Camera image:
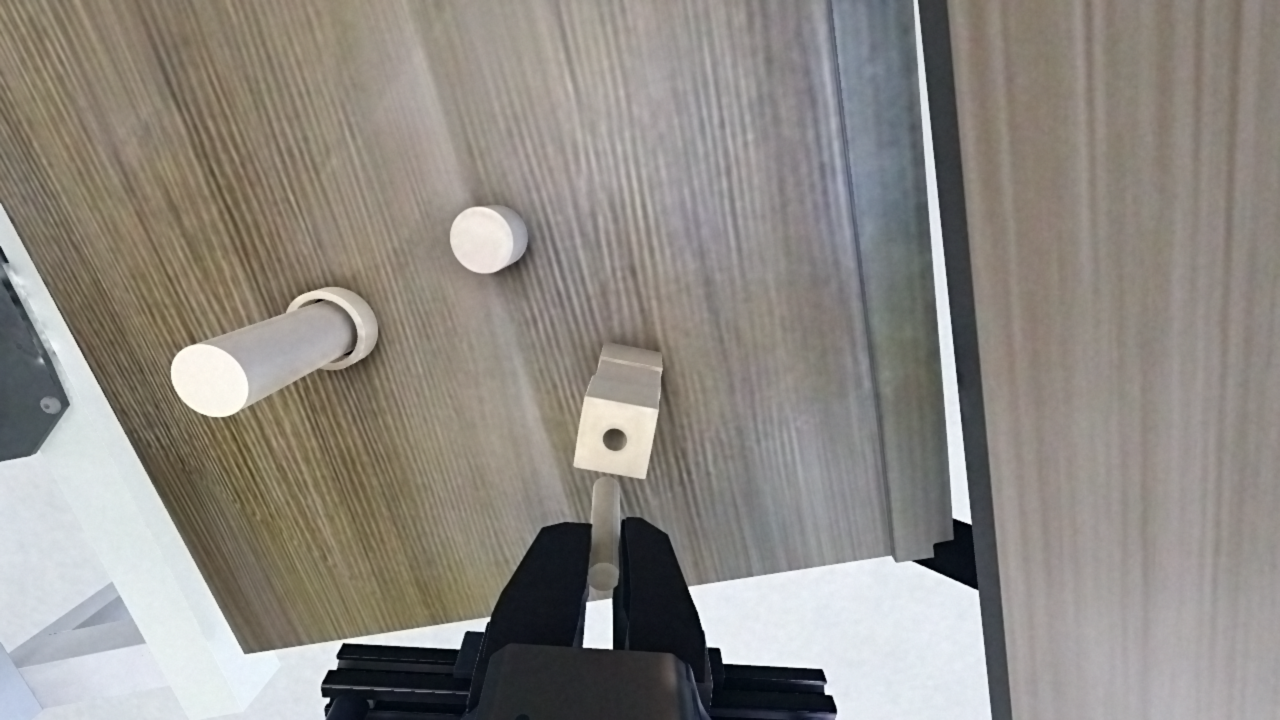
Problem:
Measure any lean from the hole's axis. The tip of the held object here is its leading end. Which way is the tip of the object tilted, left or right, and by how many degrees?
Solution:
Left, 4 degrees
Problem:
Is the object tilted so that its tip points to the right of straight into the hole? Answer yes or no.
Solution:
no
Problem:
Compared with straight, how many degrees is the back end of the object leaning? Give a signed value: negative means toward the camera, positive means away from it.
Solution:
-2°
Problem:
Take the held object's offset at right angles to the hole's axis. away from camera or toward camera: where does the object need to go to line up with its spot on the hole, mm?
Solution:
toward camera, 2.0 mm
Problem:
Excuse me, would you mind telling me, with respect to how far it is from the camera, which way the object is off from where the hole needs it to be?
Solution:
Too far from the camera
